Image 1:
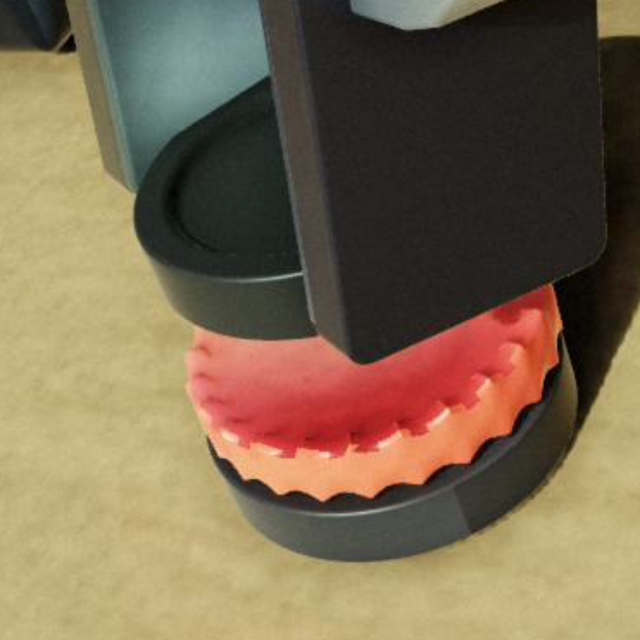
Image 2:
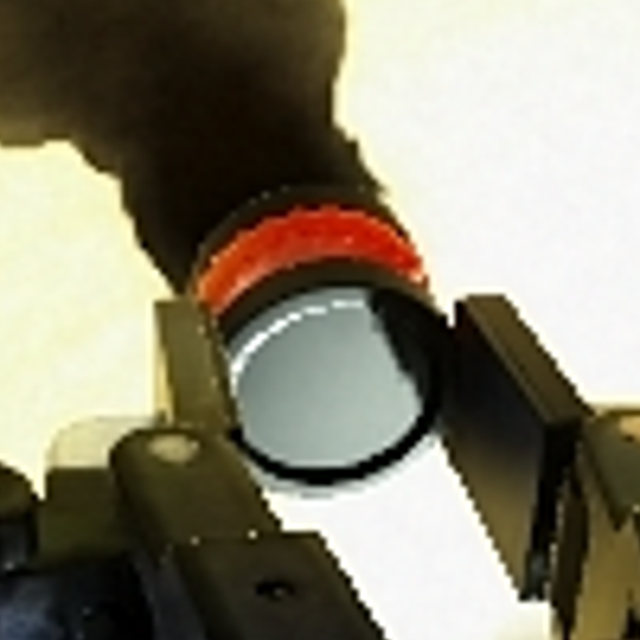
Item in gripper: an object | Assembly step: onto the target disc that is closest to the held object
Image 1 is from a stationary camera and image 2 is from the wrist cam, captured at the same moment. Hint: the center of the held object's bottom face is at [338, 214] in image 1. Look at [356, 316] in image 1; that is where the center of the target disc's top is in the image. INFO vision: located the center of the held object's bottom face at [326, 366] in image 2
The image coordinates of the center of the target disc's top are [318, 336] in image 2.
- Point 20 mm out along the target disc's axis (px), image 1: [283, 133]
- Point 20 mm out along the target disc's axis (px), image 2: [349, 434]
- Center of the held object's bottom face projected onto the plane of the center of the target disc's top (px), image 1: [370, 297]

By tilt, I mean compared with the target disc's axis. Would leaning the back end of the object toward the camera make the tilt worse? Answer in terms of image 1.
No

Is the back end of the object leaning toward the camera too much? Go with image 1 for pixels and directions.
No

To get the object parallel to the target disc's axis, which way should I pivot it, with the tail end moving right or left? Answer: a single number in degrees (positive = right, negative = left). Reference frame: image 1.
-1

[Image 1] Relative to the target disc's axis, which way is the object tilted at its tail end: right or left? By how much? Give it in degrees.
Right, 1°
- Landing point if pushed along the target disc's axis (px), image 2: [312, 322]
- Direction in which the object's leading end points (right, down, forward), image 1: [0.42, 0.70, 0.58]
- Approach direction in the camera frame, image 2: [-0.06, -0.48, 0.88]
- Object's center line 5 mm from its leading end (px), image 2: [332, 390]

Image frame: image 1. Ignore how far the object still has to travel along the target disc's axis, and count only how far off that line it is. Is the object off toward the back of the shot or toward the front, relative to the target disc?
Toward the back

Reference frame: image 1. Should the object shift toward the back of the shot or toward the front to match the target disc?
Toward the front
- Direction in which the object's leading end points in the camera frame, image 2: [-0.03, -0.46, 0.89]

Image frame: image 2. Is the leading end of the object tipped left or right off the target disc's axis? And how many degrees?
Right, 1°

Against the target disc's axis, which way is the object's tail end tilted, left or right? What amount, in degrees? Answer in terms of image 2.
Left, 1°
